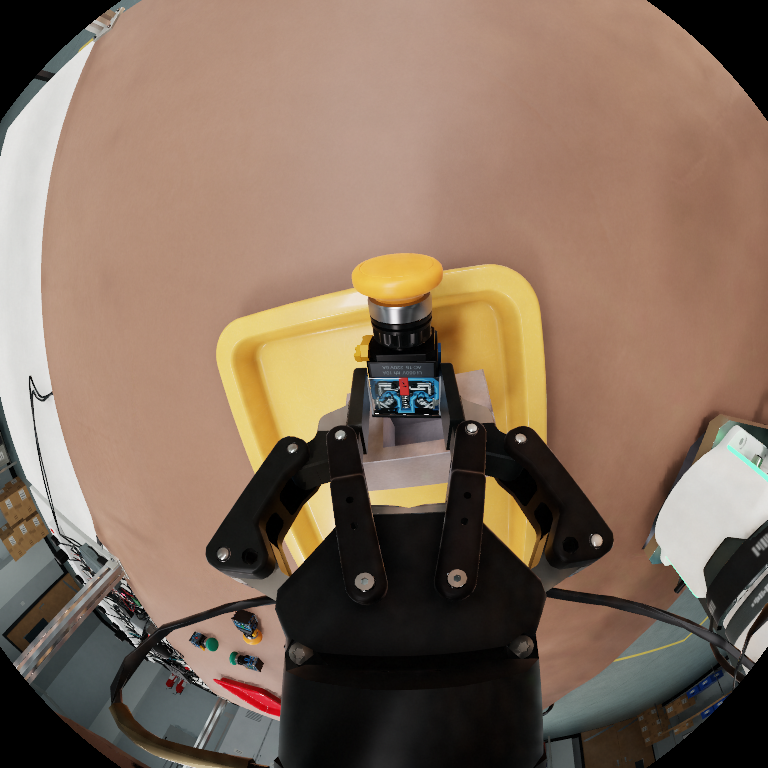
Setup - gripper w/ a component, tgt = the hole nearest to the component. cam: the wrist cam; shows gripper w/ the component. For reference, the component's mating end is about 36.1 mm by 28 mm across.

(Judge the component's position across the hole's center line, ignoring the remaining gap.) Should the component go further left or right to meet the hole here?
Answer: left
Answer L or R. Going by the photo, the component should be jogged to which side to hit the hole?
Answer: L
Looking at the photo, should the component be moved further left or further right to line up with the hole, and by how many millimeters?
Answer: Further left, 1.7 mm
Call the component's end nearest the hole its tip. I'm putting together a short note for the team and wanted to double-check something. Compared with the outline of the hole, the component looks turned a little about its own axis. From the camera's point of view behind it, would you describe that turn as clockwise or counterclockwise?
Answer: Clockwise
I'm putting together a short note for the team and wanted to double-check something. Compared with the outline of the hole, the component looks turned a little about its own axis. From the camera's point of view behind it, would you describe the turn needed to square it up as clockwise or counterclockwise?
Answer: Counterclockwise
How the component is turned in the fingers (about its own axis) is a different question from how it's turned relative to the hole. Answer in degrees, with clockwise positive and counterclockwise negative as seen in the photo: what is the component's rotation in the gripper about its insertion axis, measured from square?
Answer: +7°
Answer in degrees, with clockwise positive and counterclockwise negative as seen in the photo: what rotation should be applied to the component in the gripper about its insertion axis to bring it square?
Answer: -7°
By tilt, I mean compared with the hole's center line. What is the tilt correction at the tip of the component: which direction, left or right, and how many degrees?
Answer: Right, 13°
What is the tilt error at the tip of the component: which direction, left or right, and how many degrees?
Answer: Left, 13°
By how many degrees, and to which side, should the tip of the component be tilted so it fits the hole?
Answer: 13° to the right
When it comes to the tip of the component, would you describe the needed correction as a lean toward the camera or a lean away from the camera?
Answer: Away
